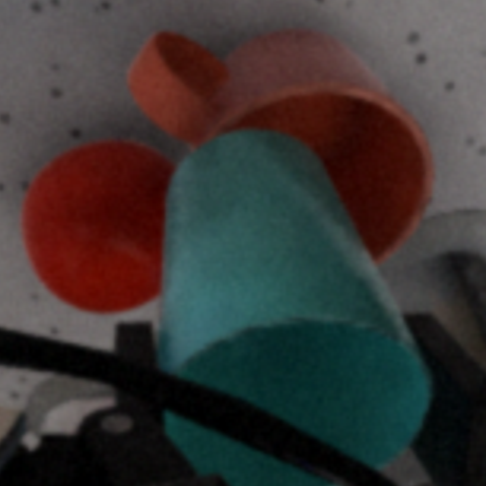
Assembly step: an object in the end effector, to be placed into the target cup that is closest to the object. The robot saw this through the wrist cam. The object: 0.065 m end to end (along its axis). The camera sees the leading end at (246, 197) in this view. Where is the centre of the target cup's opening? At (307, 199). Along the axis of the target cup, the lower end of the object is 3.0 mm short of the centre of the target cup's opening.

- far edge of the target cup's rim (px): (321, 283)
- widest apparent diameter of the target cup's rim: 236 px
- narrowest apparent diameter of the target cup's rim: 184 px

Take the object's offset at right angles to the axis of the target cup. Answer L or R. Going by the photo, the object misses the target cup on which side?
L

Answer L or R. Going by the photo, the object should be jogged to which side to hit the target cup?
R
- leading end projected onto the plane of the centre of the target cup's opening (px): (245, 189)

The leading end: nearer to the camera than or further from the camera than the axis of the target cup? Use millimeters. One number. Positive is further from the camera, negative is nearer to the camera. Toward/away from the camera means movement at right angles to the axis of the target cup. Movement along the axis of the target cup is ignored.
-6.4
